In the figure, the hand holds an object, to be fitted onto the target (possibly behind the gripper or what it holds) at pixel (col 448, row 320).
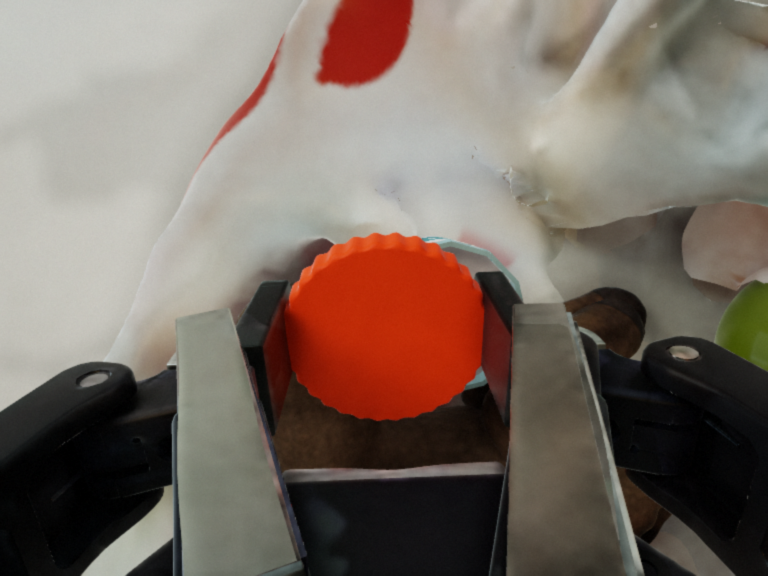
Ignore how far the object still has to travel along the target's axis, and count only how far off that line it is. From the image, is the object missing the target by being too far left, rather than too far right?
Yes
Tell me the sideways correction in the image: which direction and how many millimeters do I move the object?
Right, 17 mm
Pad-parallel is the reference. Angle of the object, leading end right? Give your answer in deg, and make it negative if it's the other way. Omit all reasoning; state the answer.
0
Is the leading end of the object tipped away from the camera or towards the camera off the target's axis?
Towards
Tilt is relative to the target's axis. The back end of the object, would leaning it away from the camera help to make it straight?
No
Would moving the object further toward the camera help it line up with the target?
No
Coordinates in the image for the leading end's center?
(385, 325)
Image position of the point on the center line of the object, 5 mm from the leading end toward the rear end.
(386, 335)
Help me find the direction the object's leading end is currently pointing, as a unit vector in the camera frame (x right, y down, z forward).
[-0.02, -0.45, 0.89]
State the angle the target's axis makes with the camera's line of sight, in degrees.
17
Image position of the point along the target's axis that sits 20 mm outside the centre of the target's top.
(458, 341)
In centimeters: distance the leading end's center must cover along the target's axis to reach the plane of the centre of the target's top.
1.6 cm
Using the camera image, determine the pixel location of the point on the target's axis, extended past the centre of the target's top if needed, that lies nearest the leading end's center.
(456, 336)
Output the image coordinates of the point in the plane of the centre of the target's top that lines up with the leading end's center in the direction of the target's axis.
(384, 310)
